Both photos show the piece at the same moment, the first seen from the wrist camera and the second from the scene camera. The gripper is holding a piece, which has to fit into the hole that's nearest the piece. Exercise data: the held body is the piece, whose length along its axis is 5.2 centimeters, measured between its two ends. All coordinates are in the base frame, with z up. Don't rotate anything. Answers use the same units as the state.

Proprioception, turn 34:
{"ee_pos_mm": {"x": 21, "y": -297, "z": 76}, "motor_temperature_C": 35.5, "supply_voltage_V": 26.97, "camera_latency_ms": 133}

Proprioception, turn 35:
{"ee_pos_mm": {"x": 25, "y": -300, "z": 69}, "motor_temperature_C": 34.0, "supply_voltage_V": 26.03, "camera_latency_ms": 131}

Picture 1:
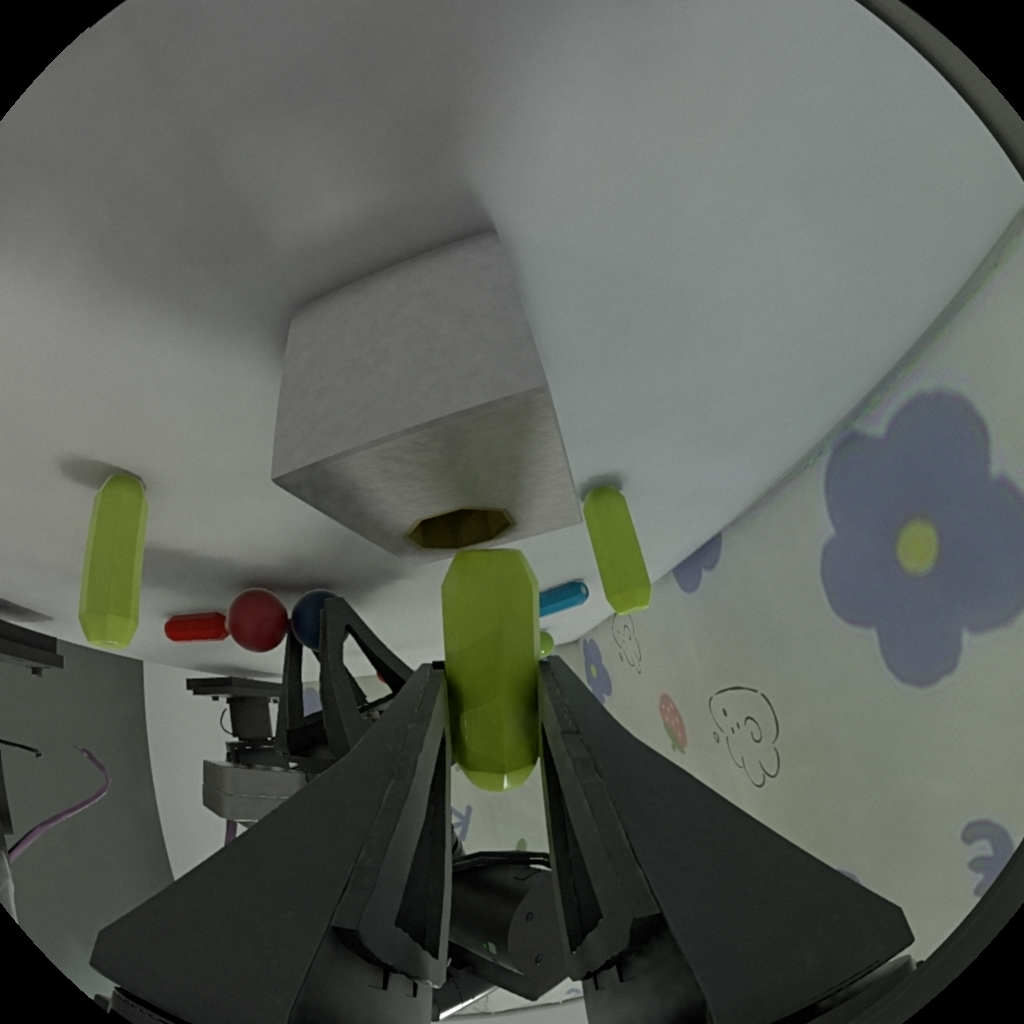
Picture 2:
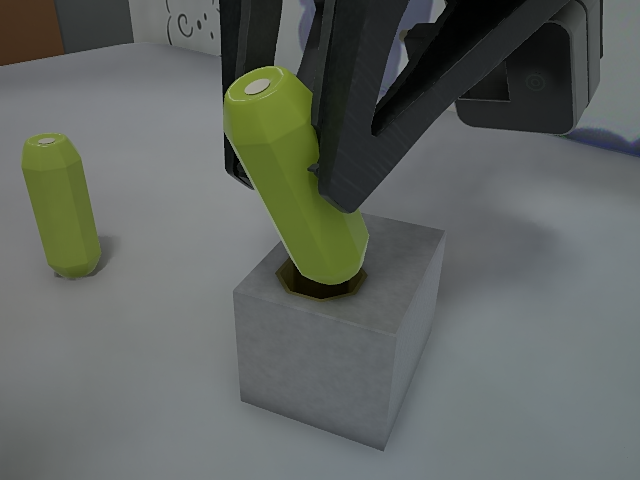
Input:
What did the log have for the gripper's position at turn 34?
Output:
{"x": 21, "y": -297, "z": 76}
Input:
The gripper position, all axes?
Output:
{"x": 25, "y": -300, "z": 69}
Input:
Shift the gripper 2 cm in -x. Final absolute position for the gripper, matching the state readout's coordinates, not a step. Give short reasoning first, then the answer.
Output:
Now at {"x": 25, "y": -300, "z": 69}
Move by {"x": -20, "y": 0, "z": 0}
x: 25 - 20 = 5
y: -300 + 0 = -300
z: 69 + 0 = 69
Answer: {"x": 5, "y": -300, "z": 69}
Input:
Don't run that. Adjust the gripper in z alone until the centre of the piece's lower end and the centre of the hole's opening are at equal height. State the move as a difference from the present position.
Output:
{"x": 0, "y": 0, "z": -5}
